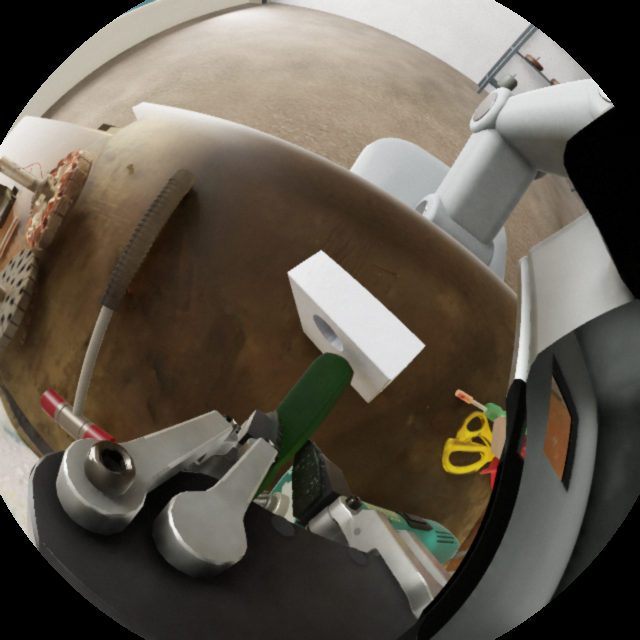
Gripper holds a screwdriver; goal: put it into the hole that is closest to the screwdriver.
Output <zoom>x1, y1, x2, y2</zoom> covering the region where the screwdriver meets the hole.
<zoom>230, 300, 420, 490</zoom>
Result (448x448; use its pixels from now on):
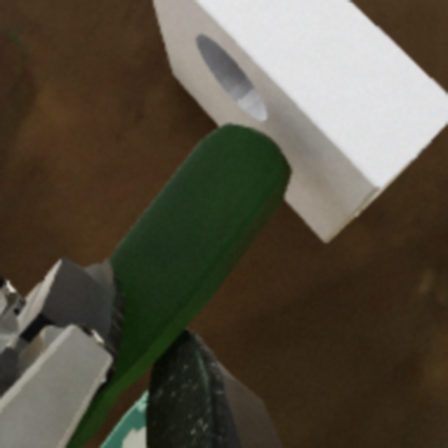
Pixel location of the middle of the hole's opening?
(230, 78)
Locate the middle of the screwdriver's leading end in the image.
(263, 143)
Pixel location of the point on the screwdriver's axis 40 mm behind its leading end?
(161, 272)
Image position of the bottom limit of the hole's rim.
(265, 120)
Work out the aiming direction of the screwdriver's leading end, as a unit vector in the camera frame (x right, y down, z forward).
[0.60, -0.67, 0.44]
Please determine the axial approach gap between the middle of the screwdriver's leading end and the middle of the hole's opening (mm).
5 mm
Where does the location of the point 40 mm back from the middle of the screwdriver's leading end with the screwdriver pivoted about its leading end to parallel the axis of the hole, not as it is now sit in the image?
(135, 246)
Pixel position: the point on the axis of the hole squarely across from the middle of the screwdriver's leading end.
(214, 91)
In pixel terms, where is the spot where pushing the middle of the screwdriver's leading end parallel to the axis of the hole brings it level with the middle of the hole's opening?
(279, 129)
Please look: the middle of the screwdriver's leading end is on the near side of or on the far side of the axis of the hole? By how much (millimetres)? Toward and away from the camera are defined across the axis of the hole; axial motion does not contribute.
Unclear from this view: probably between 13 mm to the near side and 2 mm to the near side. A closer look or another angle would help.
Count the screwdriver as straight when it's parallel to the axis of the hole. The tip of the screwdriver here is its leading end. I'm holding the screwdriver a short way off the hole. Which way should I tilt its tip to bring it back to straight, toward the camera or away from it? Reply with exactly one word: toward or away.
toward
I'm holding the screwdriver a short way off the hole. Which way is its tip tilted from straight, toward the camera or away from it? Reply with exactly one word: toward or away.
away
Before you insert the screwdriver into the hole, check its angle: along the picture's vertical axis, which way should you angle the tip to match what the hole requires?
Down
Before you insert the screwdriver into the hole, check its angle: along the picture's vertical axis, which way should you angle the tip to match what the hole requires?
Down
